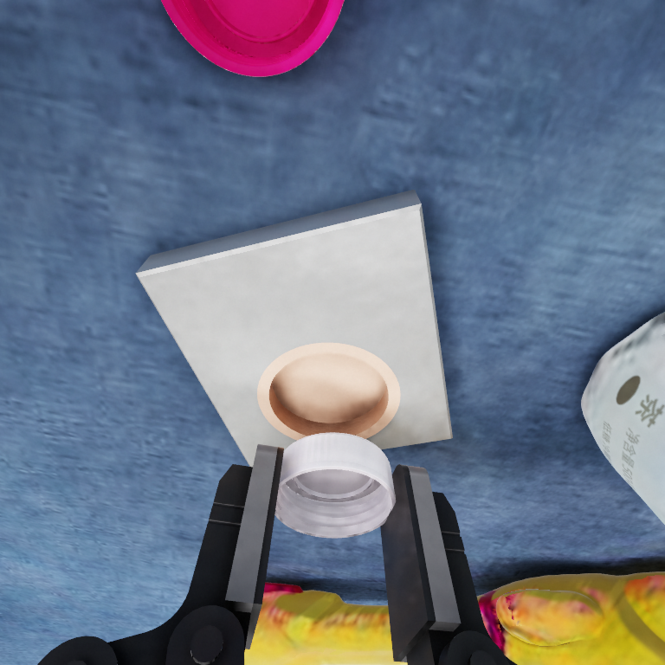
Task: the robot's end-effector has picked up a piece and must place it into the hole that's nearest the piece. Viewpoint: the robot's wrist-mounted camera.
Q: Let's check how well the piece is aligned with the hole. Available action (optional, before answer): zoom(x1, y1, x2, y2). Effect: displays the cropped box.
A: zoom(210, 300, 450, 540)
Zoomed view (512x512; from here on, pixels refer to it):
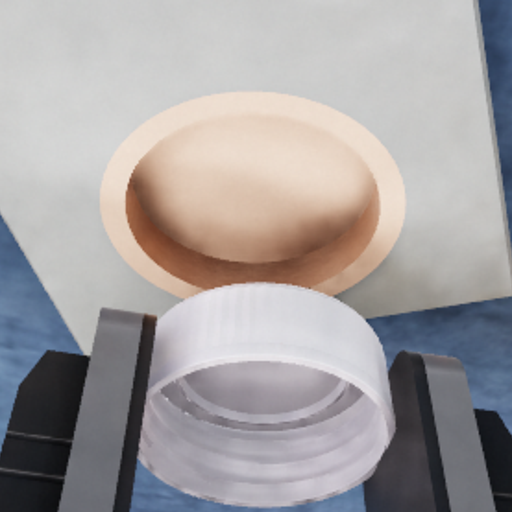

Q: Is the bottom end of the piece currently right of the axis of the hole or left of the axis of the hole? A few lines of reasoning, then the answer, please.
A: Leading end at [262, 358], hole at [252, 212]
Gap along the axis ≈ 18.1 mm
Pushed straight in, it lands at [263, 255]
Its miss has a component of 11.5 px right
Scale that way ≈ 6.89 px/mm
Offset = 11.5 / 6.89 = 1.7 mm
Final answer: right

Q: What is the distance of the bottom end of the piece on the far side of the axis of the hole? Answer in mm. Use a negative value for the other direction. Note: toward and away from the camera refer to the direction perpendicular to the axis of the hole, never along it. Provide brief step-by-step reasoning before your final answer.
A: Leading end at [262, 358], hole at [252, 212]
Gap along the axis ≈ 18.1 mm
Pushed straight in, it lands at [263, 255]
Its miss has a component of 43.2 px farther from the camera
Scale that way ≈ 4.83 px/mm
Offset = 43.2 / 4.83 = 8.9 mm
Final answer: 8.9

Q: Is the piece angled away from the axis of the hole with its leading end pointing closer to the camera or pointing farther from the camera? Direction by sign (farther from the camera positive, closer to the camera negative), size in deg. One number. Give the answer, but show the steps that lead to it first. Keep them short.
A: Leading end at [262, 358]
10 mm back along its center line: [261, 427]
If it were straight, that would be at [262, 427]
The difference has a component of 0.1 px farther from the camera
At about 4.69 px/mm, that's 0.1 / 4.69 = 0.0 mm
Its back end leans asin(0.0 / 10) = 0° that way
Final answer: 0
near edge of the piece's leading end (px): [264, 277]
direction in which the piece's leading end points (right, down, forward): [0.01, -0.59, 0.81]
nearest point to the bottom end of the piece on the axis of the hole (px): [250, 314]
